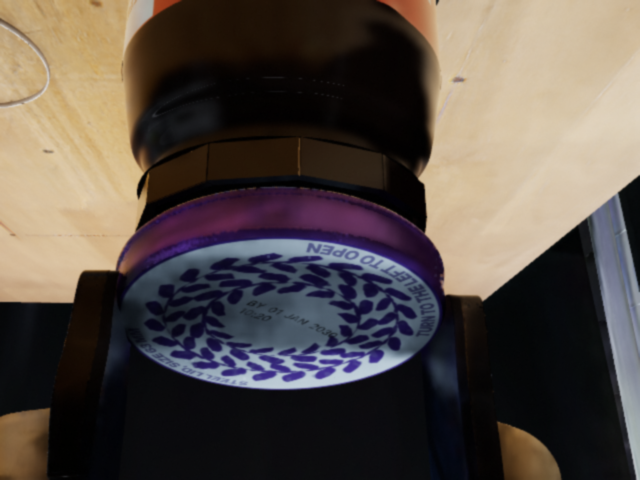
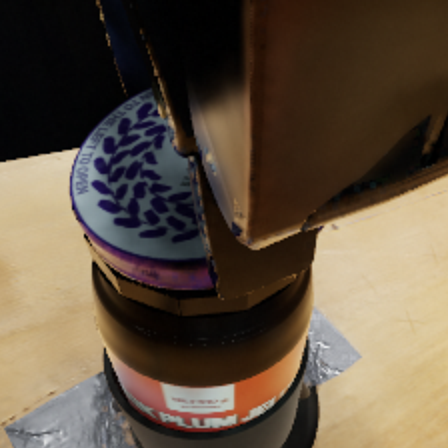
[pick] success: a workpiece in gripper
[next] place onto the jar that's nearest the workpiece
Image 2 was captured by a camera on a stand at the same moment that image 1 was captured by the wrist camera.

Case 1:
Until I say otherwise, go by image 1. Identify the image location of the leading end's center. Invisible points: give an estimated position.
(282, 289)
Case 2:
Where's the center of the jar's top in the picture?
(283, 239)
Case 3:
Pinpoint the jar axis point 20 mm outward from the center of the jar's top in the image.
(282, 333)
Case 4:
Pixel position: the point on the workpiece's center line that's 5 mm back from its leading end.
(282, 310)
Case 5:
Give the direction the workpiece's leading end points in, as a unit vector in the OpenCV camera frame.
[-0.03, -0.82, 0.58]
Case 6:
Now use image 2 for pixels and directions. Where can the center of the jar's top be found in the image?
(204, 210)
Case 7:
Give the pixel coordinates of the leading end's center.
(214, 179)
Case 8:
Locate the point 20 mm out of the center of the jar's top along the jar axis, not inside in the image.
(200, 147)
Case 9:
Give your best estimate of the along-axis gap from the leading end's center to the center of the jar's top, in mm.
10.0 mm
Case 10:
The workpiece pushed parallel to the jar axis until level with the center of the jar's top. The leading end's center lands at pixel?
(215, 208)
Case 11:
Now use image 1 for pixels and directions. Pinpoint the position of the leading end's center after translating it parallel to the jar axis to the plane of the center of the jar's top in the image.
(283, 244)
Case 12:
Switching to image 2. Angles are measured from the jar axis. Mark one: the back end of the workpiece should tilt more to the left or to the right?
right
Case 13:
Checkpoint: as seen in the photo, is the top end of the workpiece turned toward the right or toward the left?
left
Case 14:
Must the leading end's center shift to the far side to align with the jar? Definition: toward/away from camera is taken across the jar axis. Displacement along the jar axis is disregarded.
no
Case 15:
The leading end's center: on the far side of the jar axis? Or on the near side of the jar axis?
far side
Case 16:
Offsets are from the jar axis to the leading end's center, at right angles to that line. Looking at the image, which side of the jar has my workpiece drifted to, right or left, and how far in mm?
Right, 2.8 mm
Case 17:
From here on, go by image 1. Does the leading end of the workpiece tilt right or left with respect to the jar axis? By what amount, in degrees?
0°
